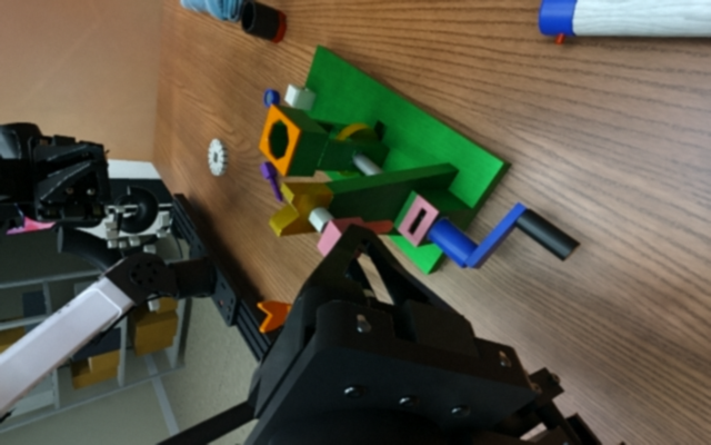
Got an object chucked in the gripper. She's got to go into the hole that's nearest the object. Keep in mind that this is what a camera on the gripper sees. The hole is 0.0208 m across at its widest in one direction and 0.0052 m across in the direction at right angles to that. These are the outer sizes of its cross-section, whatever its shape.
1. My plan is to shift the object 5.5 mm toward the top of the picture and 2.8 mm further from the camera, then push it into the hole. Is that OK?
No. Turn the object 3° anticlockwise, as seen from its back end. Then make that move, and push it straight in.

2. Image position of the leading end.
(386, 234)

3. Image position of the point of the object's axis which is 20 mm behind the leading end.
(363, 237)

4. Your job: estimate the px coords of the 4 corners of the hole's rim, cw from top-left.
(421, 207), (426, 211), (412, 235), (407, 230)

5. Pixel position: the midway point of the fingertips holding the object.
(351, 241)

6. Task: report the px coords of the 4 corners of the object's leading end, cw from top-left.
(391, 220), (395, 224), (381, 247), (377, 243)

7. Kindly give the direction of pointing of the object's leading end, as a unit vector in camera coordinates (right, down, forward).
[0.73, -0.07, 0.68]

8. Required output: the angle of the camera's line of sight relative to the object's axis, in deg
42

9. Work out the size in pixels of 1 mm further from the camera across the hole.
1.2

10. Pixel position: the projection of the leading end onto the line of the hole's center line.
(381, 225)

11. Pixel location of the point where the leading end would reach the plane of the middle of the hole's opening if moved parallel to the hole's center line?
(421, 228)

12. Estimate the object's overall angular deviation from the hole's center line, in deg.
1
